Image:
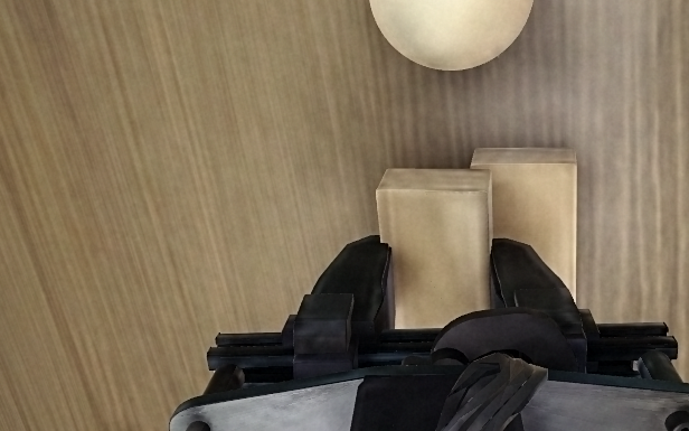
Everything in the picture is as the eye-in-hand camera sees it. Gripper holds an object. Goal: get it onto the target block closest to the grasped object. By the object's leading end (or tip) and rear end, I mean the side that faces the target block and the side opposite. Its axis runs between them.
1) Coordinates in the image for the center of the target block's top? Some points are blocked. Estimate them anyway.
[525, 303]
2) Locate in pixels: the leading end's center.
[443, 262]
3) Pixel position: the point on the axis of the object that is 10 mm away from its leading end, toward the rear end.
[438, 281]
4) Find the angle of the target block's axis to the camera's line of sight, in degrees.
33°
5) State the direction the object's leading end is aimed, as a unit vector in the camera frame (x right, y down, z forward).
[0.18, -0.39, 0.90]
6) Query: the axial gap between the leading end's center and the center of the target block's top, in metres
0.0062 m
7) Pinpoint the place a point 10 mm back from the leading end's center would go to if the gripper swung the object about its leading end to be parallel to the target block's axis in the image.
[438, 280]
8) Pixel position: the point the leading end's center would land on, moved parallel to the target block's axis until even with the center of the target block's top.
[446, 252]
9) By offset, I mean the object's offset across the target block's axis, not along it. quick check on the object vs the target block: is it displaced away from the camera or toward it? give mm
toward the camera, 13.1 mm
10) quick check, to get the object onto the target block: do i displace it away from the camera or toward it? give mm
away from the camera, 13.1 mm
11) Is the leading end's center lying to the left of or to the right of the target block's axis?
Left
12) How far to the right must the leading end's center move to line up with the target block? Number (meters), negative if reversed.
0.0258
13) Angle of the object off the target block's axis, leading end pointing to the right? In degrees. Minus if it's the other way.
-1
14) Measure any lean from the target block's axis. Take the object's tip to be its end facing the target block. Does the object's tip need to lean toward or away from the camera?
It needs to lean away from the camera.
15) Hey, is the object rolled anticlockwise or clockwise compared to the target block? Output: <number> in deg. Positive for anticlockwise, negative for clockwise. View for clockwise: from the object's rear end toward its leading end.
-1
